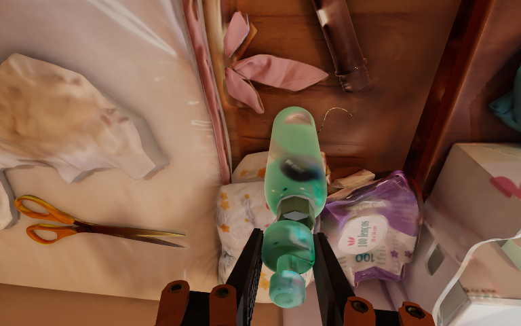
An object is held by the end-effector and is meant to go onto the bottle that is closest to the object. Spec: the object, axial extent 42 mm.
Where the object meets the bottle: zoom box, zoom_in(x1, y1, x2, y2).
zoom_in(250, 166, 410, 326)
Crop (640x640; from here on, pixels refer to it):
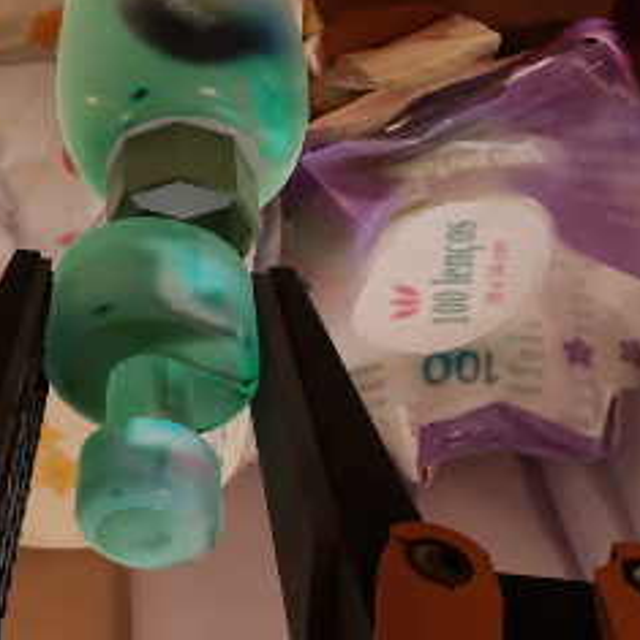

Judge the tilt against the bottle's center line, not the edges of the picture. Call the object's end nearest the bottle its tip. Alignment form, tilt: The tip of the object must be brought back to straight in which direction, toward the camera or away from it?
The tip must be brought back 3.9° toward the camera.

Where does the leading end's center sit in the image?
(151, 288)

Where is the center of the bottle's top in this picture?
(182, 231)

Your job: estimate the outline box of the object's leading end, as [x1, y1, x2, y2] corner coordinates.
[53, 214, 253, 354]

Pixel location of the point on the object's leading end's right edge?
(253, 292)

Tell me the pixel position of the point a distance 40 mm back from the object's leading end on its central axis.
(147, 522)

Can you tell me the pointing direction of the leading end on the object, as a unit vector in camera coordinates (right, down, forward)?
[0.11, -0.51, 0.85]

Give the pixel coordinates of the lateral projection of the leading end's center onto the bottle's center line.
(183, 296)

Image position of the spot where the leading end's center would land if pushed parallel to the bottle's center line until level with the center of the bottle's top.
(152, 224)
